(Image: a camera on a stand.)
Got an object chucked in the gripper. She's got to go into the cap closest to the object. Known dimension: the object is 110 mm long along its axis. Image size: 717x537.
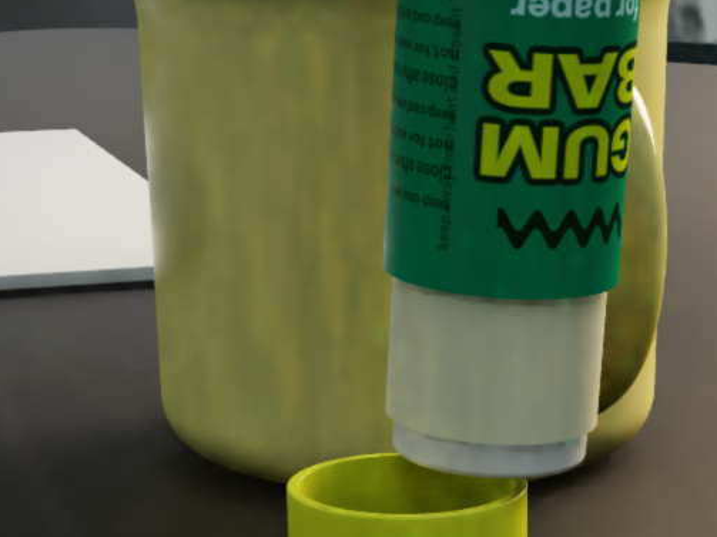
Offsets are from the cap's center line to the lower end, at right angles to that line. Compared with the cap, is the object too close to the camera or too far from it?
Too far
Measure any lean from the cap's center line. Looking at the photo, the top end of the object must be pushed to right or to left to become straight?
left
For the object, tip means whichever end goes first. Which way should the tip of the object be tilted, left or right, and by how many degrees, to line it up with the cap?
Right, 4 degrees
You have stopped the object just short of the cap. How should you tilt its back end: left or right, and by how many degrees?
Left, 4°
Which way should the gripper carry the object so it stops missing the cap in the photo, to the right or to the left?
It should carry it to the left.
